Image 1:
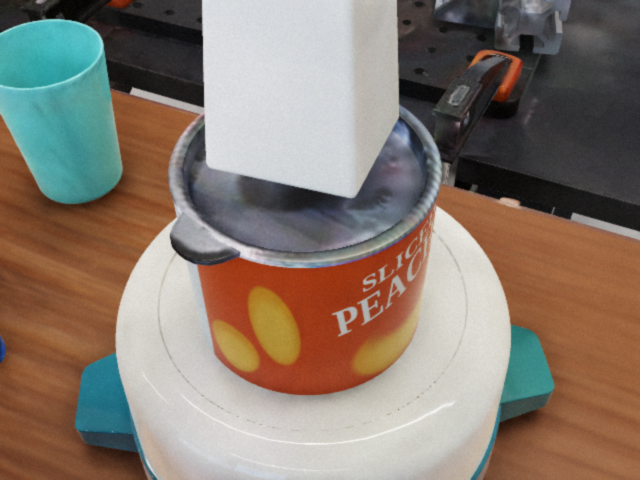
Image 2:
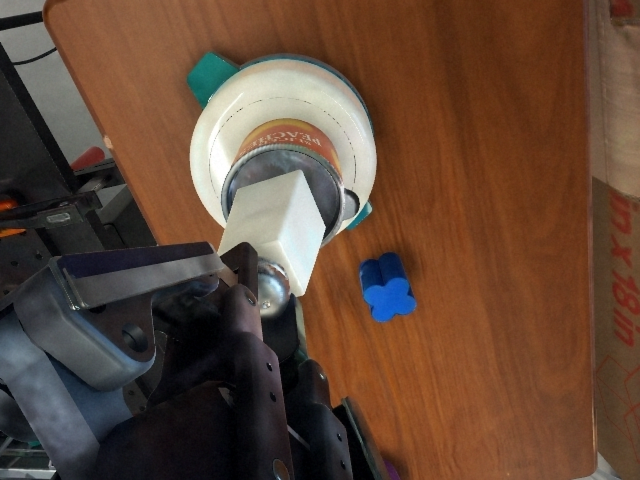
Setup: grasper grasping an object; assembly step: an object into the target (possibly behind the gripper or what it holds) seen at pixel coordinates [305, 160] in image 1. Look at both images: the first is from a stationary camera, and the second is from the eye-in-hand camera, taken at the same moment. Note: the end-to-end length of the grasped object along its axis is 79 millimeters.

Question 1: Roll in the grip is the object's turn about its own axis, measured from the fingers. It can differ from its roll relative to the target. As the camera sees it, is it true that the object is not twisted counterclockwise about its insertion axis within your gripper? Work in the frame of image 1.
Yes

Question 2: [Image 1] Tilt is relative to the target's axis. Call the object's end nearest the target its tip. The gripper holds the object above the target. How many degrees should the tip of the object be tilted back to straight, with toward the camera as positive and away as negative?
-7°
